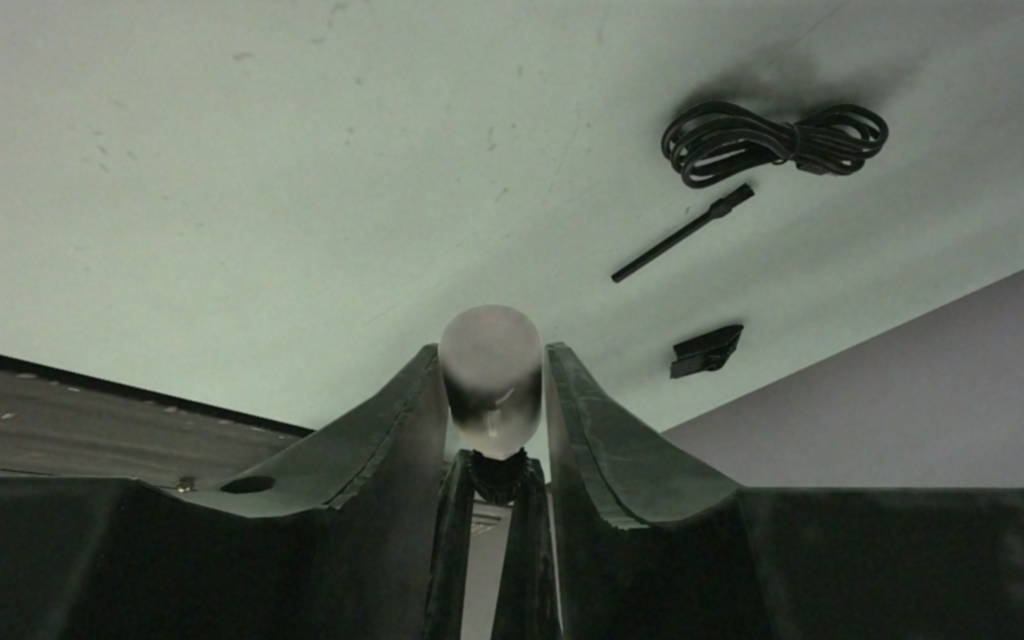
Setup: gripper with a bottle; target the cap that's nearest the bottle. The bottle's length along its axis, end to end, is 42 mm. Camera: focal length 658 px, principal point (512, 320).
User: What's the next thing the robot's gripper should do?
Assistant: It's lined up and straight, so slide it straight in.
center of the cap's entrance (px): (499, 461)
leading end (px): (499, 437)
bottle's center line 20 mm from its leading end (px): (495, 396)
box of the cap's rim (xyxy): [473, 438, 524, 486]
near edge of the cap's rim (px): (500, 486)
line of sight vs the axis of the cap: 23°
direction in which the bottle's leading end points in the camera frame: [0.03, 0.58, 0.81]
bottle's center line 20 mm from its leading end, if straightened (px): (497, 397)
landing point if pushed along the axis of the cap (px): (500, 463)
